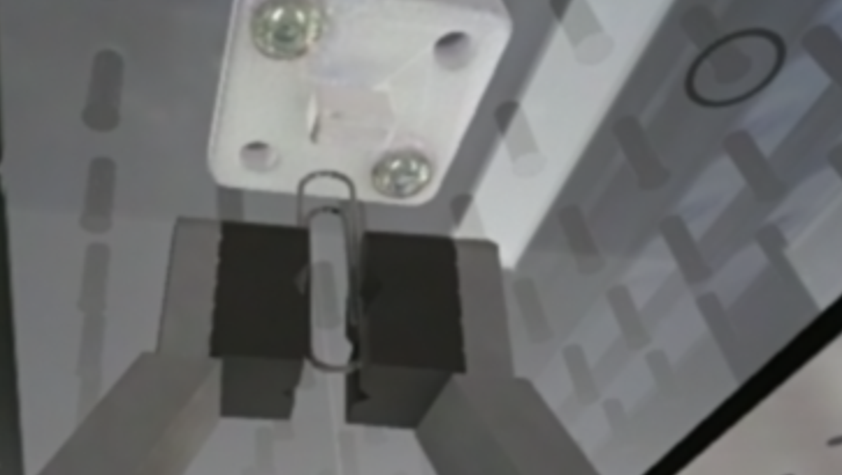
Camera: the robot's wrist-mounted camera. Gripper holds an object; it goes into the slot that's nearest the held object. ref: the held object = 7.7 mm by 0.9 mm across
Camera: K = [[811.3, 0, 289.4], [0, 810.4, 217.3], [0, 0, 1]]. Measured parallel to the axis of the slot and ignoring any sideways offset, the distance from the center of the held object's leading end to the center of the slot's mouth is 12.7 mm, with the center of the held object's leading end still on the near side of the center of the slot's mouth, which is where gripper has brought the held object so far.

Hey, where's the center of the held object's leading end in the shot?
x=326, y=171

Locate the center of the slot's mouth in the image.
x=354, y=131

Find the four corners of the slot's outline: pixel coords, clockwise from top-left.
x=324, y=122, x=387, y=129, x=383, y=141, x=320, y=134

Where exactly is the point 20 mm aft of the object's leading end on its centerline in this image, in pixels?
x=329, y=274

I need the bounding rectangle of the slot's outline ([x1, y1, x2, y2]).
[320, 122, 387, 141]

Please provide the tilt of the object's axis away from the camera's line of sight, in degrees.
36

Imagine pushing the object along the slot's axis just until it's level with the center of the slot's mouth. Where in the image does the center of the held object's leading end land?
x=317, y=111

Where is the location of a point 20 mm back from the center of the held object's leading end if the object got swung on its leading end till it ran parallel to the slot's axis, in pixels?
x=342, y=288

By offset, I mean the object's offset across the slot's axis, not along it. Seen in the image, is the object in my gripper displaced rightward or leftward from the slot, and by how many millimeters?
Leftward, 5 mm

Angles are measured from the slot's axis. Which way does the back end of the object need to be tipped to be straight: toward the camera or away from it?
The back end needs to be tipped away from the camera.

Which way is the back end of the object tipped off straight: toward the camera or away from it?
The back end is tipped toward the camera.

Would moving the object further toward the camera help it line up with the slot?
No

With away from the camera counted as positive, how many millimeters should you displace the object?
5 mm

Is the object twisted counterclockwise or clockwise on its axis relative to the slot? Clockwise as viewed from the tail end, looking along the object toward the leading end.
Counterclockwise

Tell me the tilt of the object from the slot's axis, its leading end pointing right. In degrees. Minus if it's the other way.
4
